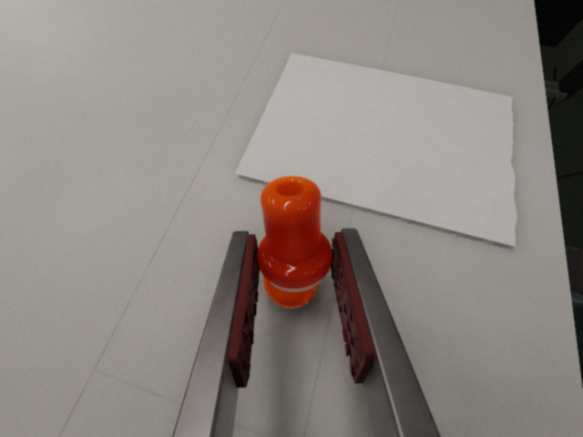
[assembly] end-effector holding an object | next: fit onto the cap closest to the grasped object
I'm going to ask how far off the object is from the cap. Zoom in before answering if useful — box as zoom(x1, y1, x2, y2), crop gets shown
zoom(170, 180, 360, 370)
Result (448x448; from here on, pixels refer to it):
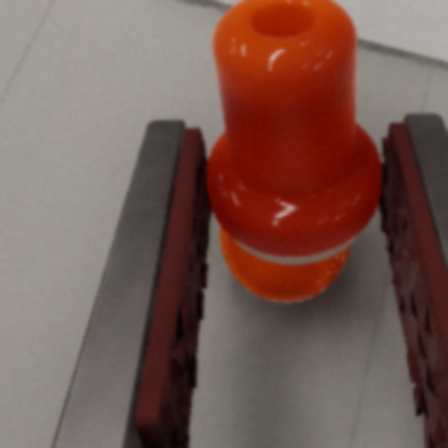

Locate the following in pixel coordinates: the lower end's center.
[296, 208]

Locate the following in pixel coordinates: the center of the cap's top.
[285, 230]

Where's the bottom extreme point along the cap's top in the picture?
[285, 301]

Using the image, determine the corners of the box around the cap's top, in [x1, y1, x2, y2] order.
[219, 166, 351, 300]

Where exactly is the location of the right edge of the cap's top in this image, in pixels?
[352, 230]

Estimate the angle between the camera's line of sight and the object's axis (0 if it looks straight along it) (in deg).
39

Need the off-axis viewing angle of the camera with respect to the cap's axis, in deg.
8

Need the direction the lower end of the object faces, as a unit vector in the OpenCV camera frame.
[0.06, 0.77, 0.63]

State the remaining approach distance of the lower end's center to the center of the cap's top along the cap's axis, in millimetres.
Unclear from nearly end-on: probably 15 to 27 mm. A side view would settle it.

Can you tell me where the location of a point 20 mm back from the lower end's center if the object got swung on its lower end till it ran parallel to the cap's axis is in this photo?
[296, 178]

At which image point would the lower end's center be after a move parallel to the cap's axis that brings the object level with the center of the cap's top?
[295, 228]

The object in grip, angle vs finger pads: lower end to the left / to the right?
Right

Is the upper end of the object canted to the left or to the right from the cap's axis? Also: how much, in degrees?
3° left

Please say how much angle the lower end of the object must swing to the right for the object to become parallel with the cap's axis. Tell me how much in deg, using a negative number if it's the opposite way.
-3

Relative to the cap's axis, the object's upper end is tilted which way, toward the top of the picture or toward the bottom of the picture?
Up

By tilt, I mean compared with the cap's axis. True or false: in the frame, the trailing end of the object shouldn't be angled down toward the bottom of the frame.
False

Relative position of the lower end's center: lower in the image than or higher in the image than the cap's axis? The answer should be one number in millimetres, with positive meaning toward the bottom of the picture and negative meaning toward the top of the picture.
0
